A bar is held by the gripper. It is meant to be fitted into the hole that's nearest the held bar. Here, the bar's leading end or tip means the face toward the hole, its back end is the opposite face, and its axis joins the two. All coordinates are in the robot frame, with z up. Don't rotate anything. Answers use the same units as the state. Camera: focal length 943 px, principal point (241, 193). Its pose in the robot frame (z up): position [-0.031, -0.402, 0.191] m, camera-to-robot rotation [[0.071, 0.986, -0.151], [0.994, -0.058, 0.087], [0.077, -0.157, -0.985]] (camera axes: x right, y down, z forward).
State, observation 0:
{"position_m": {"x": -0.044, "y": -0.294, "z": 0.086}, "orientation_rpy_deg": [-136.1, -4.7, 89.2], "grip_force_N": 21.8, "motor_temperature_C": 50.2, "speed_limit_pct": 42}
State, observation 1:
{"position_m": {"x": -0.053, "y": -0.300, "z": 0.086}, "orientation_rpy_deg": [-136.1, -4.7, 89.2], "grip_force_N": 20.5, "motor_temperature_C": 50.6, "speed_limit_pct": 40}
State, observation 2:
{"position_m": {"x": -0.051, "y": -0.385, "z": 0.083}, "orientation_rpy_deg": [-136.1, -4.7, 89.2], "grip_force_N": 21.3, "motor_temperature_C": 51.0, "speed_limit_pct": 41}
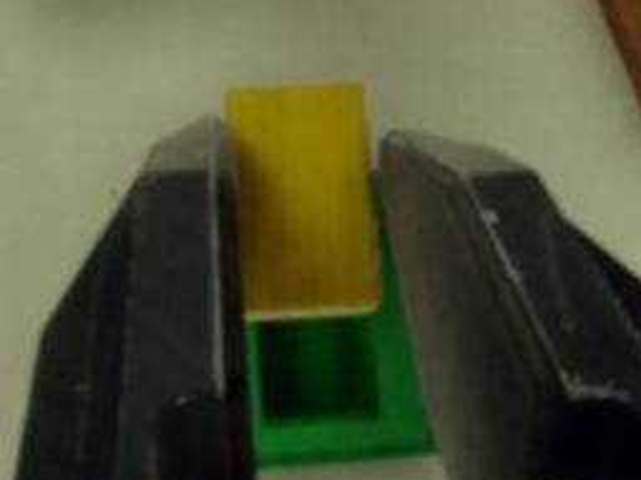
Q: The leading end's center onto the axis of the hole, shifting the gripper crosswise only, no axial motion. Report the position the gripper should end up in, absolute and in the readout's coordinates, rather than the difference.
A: {"x": -0.037, "y": -0.381, "z": 0.083}

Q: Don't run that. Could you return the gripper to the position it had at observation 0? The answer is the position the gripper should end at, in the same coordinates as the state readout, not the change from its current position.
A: {"x": -0.044, "y": -0.294, "z": 0.086}

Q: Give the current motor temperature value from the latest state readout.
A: 51.0 C
